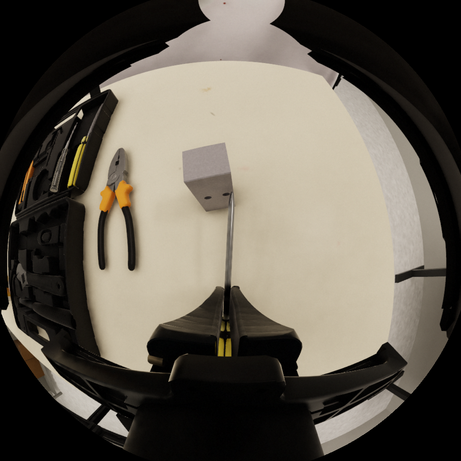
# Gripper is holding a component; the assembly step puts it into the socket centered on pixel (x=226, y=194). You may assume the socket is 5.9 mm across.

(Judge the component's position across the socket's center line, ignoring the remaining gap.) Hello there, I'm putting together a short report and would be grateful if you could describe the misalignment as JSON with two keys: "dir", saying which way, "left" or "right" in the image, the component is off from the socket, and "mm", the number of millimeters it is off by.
{"dir": "right", "mm": 4.8}
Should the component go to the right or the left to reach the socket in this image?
The left
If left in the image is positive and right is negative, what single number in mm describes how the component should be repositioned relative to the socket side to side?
+4.8 mm
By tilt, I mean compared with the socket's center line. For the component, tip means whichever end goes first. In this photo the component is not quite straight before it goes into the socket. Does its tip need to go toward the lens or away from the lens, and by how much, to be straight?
Away from the lens, 6°
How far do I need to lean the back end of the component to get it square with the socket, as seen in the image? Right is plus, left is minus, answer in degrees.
12°
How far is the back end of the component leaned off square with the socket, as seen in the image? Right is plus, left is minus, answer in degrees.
-12°
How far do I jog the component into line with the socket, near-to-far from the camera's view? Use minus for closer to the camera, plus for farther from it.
+8.8 mm
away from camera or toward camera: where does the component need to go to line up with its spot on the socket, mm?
away from camera, 8.8 mm
